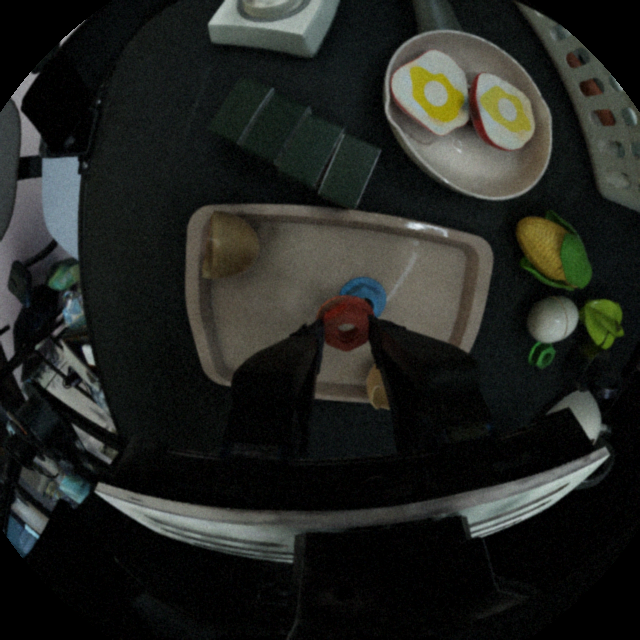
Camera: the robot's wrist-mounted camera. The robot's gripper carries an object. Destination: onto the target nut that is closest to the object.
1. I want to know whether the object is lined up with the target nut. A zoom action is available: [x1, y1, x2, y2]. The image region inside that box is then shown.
[290, 270, 410, 390]
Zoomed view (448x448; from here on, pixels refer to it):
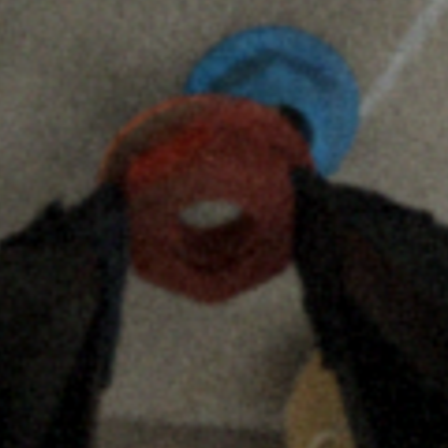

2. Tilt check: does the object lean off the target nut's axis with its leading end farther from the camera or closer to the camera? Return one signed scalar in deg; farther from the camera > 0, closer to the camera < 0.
-7

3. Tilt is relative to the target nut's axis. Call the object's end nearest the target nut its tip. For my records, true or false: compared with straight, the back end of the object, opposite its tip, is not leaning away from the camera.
False

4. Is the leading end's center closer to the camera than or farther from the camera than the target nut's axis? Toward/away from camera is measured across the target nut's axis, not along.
Closer

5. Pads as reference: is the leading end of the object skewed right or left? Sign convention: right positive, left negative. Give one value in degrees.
0
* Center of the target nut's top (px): x=276, y=138
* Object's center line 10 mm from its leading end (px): x=211, y=225
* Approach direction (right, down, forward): [0.05, -0.44, 0.89]
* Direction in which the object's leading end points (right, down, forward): [0.02, -0.55, 0.83]
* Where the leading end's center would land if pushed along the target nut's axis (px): x=202, y=132
